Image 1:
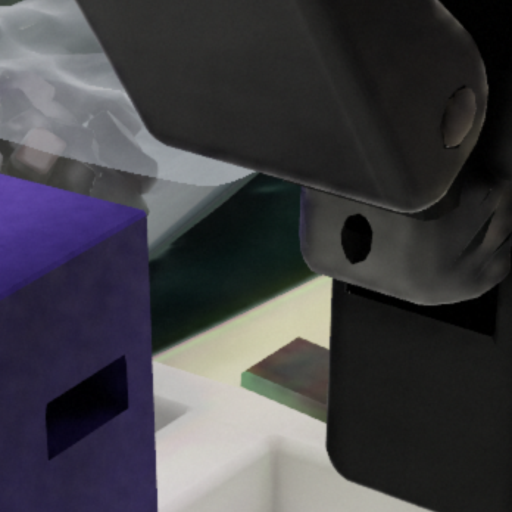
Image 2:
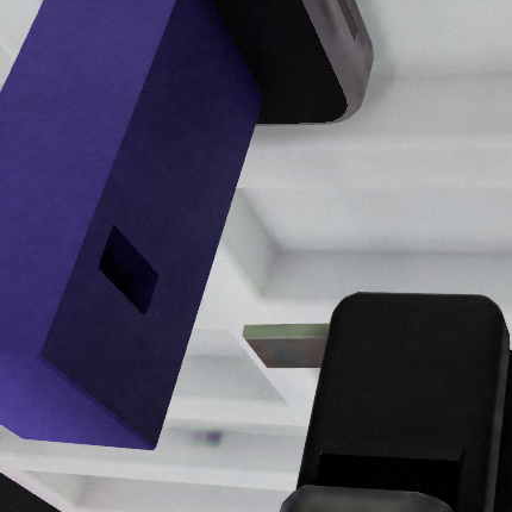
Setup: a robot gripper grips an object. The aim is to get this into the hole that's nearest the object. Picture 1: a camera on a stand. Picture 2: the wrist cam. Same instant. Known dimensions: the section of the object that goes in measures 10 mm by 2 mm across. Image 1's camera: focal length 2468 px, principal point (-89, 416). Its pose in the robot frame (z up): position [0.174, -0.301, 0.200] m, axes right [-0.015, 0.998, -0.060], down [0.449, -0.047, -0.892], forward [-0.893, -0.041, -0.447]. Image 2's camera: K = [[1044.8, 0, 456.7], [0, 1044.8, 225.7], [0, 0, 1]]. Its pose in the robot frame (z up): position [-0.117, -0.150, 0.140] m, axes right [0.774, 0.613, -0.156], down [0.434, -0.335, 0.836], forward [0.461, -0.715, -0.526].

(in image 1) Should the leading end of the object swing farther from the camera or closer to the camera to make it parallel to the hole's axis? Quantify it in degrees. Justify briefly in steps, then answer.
If it were straight, the object would be seen about 60° from end-on
It's seen about 61° from end-on
Its rear end leans 61 - 60 = 1° farther from the camera, so its leading end points closer to the camera
So: Farther, 1°

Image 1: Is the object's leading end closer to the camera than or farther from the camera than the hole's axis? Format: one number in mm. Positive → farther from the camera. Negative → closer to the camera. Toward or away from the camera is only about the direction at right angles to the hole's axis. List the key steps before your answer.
Image 1: leading end at (269, 360), hole at (87, 406)
Image 2: leading end at (255, 347), hole at (129, 271)
Let g be the gap along the axis, d the offset away from image 1's camera, and s the offset downward in image 1
s ≈ -10.7 mm
In image 1 it looks 17.0 mm out along the axis: 0.83 g + 0.56 d + 0.01 s = 17.0
In image 2 it looks 9.5 mm across the axis (down is positive): -0.87 d - 0.49 s = 9.5
Solving: g = 23.9 mm, d = -4.9 mm
So: -4.9

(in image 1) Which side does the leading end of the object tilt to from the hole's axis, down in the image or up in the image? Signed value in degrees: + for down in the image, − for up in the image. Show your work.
Leading end at (269, 360)
10 mm back along its center line: (346, 392)
If it were straight, that would be at (348, 383)
The difference has a component of 9.6 px down in the image
At about 9.57 px/mm, that's 9.6 / 9.57 = 1.0 mm
Its rear end leans asin(1.0 / 10) = 6° that way, so its leading end points up in the image
So: -6
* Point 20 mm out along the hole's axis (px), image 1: (231, 452)
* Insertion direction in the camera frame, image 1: [-0.75, -0.26, 0.61]
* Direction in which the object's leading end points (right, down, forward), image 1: [-0.73, -0.35, 0.59]
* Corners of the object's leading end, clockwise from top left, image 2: (244, 324), (267, 355), (265, 369), (241, 338)
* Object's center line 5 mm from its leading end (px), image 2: (290, 346)
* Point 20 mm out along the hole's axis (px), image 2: (254, 276)
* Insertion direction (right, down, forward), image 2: [-0.97, -0.03, 0.24]
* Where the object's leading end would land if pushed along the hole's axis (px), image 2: (98, 337)
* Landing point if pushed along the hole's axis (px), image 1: (92, 309)

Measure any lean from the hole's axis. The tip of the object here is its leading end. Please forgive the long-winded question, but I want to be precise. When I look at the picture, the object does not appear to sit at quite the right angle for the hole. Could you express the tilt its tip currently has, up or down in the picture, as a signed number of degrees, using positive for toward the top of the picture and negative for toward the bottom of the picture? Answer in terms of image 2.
-4°

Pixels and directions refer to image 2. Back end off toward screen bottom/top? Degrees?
Toward screen top, 4°

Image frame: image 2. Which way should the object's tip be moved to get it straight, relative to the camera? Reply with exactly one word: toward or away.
away
